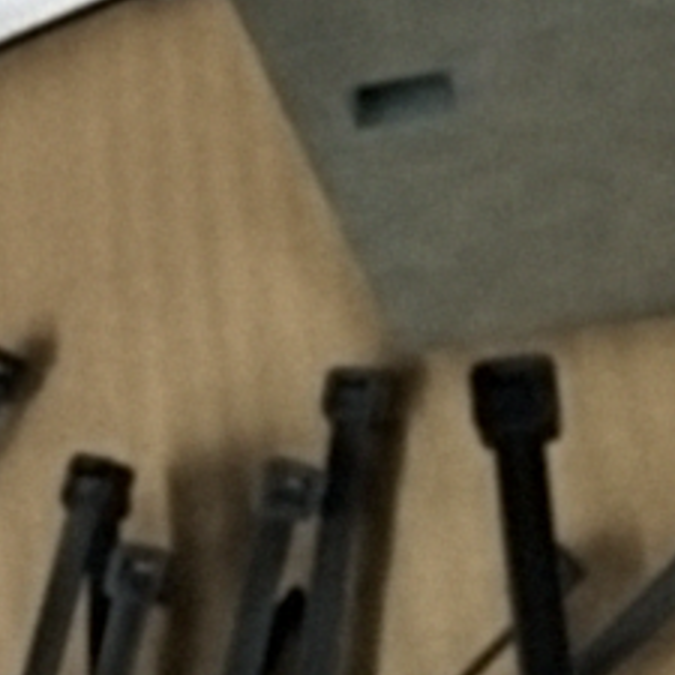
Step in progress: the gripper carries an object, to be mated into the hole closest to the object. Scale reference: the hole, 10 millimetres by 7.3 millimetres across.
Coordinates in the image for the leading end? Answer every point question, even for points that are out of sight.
(507, 361)

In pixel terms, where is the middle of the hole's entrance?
(401, 100)

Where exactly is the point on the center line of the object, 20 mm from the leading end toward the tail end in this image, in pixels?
(565, 569)

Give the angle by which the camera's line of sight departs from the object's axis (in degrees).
63°

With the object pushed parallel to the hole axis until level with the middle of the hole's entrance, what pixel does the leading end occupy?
(479, 86)

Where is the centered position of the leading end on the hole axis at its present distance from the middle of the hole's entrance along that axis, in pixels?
(423, 375)

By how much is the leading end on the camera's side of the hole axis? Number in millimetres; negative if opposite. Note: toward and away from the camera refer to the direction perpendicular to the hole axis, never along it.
1.0

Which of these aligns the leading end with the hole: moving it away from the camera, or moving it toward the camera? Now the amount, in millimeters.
Away, 1.0 mm

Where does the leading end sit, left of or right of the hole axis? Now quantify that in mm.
Right, 7.3 mm

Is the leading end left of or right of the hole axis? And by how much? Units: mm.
Right, 7.3 mm

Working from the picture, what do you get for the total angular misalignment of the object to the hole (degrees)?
8°
